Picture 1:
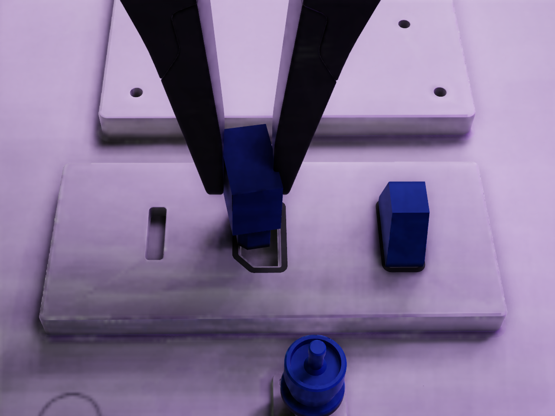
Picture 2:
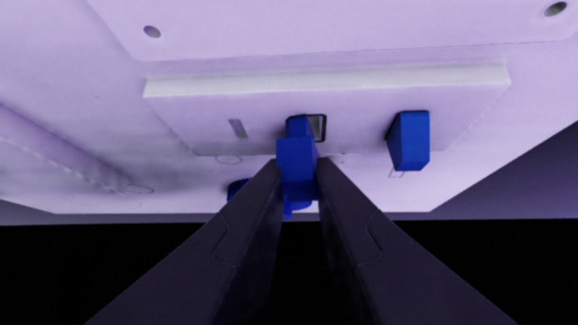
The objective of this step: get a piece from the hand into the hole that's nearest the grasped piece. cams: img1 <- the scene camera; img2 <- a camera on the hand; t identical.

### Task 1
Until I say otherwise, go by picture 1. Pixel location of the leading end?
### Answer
(248, 223)
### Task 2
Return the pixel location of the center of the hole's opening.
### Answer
(259, 235)
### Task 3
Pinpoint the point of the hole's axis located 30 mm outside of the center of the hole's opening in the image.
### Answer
(259, 164)
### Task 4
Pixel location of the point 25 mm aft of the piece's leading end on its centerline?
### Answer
(249, 160)
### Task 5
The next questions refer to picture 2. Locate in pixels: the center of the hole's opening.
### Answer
(307, 129)
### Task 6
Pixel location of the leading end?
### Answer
(300, 127)
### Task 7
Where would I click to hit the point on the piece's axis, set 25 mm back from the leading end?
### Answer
(301, 189)
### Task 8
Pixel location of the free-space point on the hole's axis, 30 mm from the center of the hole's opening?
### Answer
(308, 204)
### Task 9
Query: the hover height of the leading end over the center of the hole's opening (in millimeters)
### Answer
0.7 mm
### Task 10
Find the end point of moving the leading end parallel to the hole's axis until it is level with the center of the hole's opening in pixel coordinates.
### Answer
(300, 125)
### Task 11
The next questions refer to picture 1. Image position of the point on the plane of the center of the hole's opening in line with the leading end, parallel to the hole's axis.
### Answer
(248, 225)
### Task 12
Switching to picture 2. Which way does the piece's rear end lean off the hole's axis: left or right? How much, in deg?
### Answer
Right, 1 deg
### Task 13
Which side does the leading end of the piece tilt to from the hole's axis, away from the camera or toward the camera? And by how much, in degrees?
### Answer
Away, 3 deg
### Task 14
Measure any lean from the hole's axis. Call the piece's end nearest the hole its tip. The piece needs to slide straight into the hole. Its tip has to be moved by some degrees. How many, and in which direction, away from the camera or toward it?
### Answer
3 degrees, toward the camera.
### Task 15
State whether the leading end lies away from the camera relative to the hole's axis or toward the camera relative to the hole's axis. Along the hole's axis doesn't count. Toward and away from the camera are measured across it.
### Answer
Toward
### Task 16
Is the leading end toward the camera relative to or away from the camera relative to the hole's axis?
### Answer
Toward
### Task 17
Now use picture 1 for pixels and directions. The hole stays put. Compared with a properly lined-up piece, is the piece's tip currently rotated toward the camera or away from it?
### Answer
The tip is rotated 3° toward the camera.
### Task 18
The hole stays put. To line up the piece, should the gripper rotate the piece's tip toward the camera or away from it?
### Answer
Rotate the tip 3° away from the camera.
